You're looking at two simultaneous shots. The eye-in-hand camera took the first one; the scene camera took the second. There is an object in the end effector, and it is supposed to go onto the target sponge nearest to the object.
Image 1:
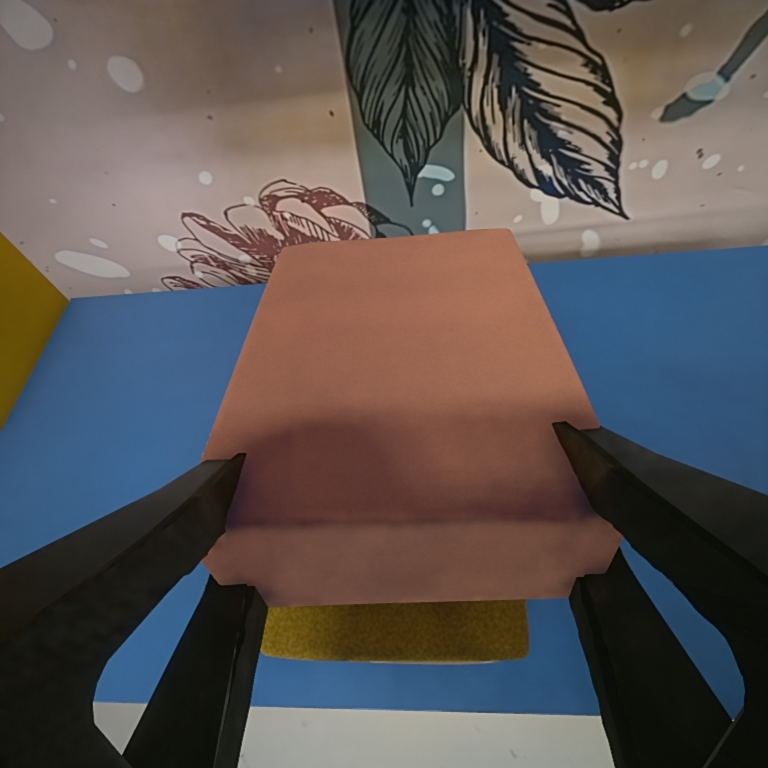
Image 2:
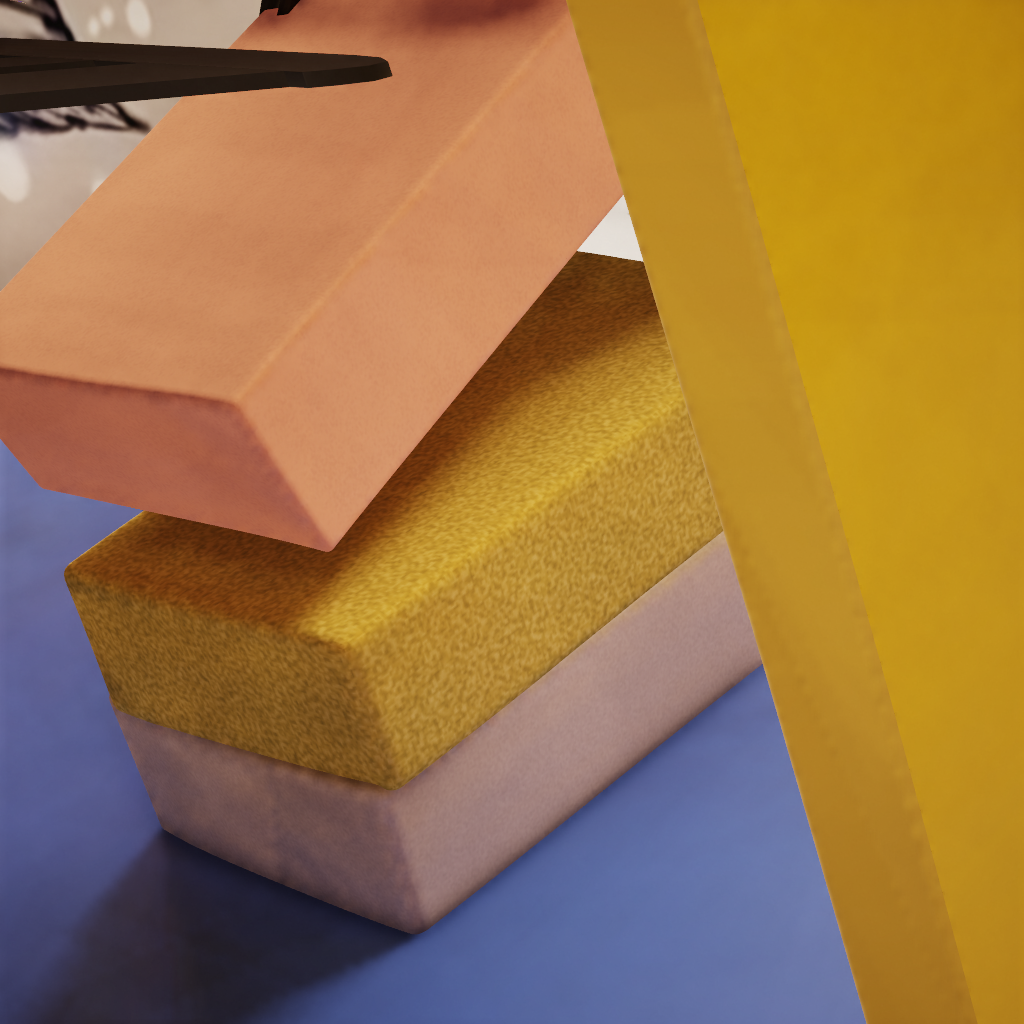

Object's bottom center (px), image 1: (406, 416)
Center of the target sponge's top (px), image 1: (391, 452)
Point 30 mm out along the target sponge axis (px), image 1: (379, 403)
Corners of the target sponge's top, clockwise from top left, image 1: (300, 322), (478, 307), (538, 659), (263, 665)
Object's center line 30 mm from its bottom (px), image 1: (396, 326)
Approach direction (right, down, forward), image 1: [0.11, 0.54, 0.84]
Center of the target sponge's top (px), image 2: (440, 417)
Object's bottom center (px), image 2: (371, 298)
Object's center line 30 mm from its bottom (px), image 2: (276, 146)
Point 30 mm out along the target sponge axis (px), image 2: (383, 243)
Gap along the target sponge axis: 21 mm
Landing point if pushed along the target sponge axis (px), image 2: (410, 415)
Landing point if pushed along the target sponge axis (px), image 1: (411, 448)
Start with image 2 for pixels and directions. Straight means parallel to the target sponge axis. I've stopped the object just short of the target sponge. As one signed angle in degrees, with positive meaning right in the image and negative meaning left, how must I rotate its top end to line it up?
12°
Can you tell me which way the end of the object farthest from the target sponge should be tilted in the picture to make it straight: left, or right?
Right
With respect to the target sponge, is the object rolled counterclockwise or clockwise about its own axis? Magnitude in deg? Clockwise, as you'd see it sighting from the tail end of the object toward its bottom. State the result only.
0°
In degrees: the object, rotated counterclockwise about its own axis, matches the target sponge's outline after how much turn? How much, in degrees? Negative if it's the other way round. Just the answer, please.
0
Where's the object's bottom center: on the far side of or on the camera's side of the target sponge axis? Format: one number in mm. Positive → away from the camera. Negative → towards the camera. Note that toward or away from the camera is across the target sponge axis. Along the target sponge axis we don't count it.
4
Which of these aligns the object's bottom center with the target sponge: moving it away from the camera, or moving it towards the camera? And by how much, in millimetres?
Towards, 4 mm
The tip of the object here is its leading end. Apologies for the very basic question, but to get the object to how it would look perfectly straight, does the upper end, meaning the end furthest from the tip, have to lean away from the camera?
Yes
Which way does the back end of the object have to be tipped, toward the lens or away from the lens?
Away from the lens
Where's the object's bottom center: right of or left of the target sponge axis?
Left
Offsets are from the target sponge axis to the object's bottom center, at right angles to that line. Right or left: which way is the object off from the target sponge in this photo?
It's off to the left.
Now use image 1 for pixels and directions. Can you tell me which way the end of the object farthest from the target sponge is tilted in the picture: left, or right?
Right
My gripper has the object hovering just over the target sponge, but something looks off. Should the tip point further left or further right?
Further right.
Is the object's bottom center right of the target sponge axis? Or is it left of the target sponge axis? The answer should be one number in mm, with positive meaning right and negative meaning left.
6
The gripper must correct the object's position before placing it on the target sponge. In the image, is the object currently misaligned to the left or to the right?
To the right
